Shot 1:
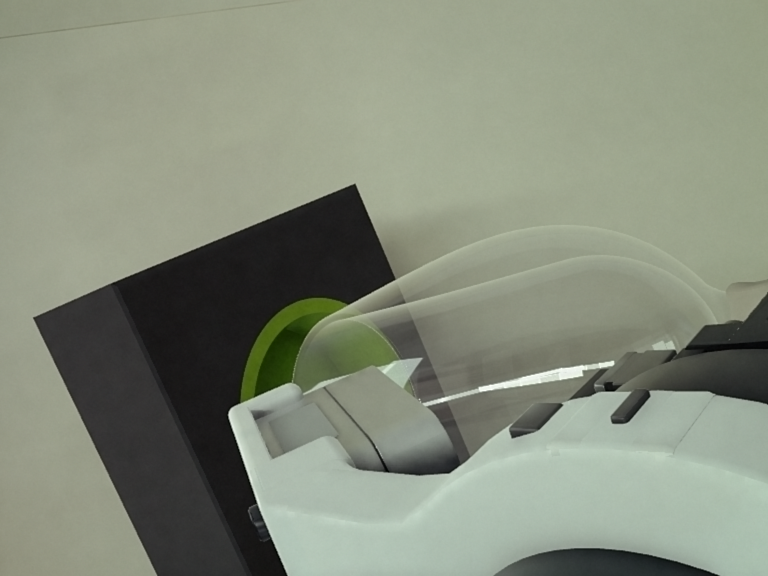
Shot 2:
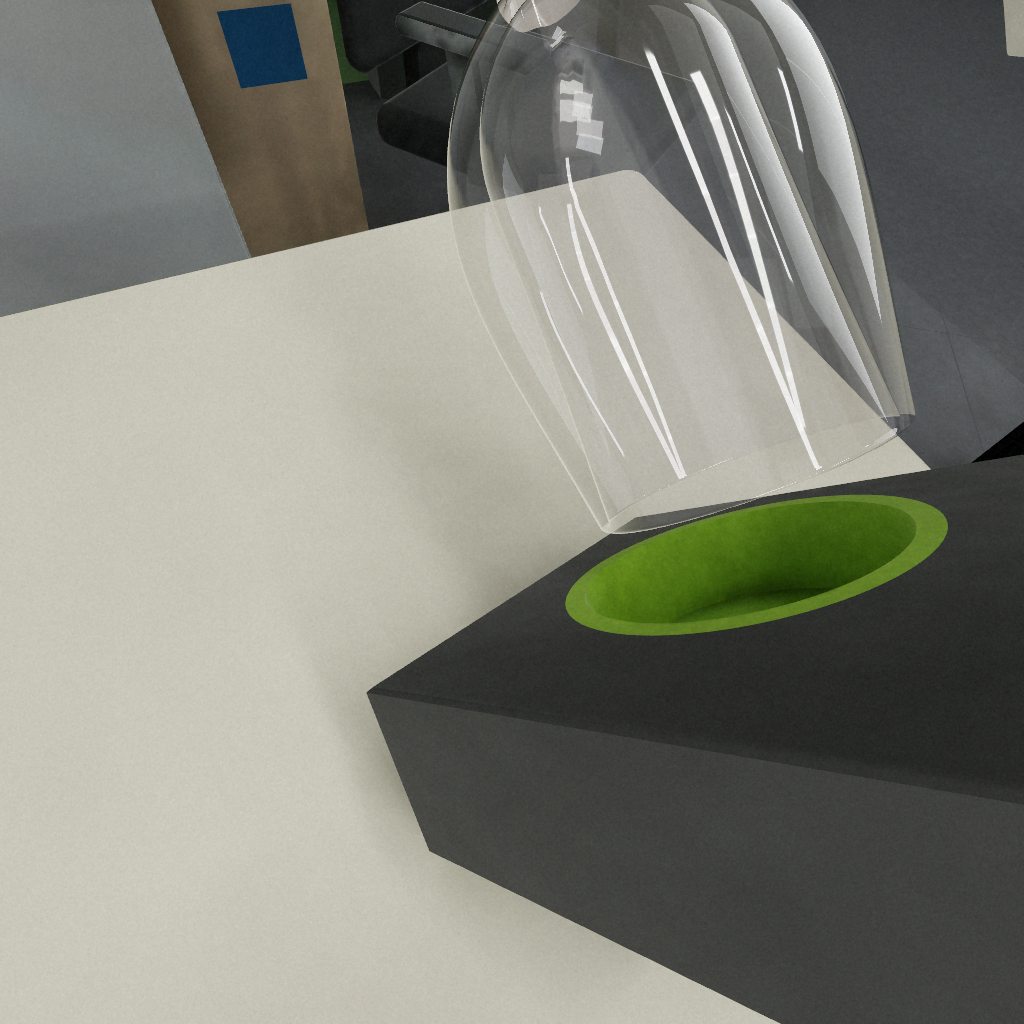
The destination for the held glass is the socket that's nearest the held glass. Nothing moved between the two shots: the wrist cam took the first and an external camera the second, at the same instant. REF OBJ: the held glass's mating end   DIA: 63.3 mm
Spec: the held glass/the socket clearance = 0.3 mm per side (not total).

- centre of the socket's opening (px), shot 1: (339, 421)
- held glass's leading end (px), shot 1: (363, 417)
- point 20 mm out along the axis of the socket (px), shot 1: (392, 411)
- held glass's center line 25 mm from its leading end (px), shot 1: (441, 398)
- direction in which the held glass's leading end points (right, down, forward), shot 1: [-0.80, 0.27, 0.54]
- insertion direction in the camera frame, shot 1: [-0.75, 0.24, 0.61]
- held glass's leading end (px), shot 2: (741, 475)
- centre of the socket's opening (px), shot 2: (731, 553)
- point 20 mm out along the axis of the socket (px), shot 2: (704, 463)
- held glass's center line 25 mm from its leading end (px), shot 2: (692, 354)
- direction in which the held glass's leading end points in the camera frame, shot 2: [0.40, 0.92, 0.06]
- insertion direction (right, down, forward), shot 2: [0.33, 0.94, 0.12]
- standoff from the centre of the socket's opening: 16.4 mm
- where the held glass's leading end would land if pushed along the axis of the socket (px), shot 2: (765, 554)
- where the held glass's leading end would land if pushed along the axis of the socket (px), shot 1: (320, 426)
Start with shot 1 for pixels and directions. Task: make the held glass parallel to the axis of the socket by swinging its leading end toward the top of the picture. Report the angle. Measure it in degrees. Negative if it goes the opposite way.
2
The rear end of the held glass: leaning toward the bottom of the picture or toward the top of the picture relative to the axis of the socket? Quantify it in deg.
2 degrees up
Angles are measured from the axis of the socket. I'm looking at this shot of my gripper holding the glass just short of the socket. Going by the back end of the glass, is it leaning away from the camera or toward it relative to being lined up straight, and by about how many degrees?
Away from the camera, 5°
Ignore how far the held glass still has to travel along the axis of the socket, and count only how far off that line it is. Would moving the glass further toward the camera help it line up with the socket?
No
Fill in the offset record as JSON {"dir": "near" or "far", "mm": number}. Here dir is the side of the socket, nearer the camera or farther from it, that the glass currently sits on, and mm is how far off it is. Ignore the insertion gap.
{"dir": "near", "mm": 8.1}
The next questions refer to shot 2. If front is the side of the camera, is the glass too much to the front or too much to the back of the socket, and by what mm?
Too much to the front, 5.5 mm.
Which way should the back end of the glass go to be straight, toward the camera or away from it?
Toward the camera, by 2°.
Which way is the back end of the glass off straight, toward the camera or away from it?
Away from the camera, by 2°.
